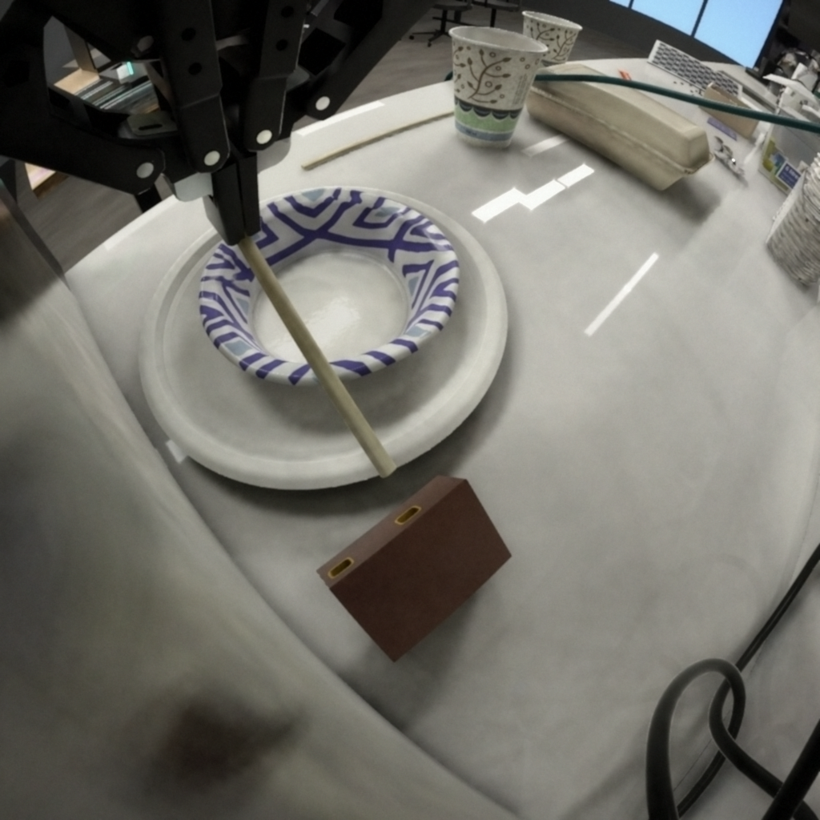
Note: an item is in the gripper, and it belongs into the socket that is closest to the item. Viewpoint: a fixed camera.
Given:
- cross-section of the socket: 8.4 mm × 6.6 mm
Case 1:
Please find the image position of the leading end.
(389, 472)
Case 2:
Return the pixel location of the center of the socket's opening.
(407, 515)
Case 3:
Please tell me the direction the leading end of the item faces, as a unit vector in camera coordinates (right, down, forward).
[0.52, 0.84, 0.16]
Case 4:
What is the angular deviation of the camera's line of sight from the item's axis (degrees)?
75
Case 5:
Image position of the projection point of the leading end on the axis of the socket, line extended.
(384, 479)
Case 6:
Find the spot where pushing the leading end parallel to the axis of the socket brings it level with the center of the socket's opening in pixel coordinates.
(412, 507)
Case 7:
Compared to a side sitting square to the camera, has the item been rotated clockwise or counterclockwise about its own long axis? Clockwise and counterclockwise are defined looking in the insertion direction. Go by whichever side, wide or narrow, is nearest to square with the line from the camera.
counterclockwise
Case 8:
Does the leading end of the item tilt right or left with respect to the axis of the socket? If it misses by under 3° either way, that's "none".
none
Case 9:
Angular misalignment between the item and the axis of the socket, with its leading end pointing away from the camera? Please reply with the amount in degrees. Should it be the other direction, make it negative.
0
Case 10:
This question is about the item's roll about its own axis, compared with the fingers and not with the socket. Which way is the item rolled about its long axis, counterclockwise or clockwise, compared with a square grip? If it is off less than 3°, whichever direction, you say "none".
counterclockwise
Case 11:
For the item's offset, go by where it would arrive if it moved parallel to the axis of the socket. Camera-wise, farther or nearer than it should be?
Farther
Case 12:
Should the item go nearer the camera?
Yes
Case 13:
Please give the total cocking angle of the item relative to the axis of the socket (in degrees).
1
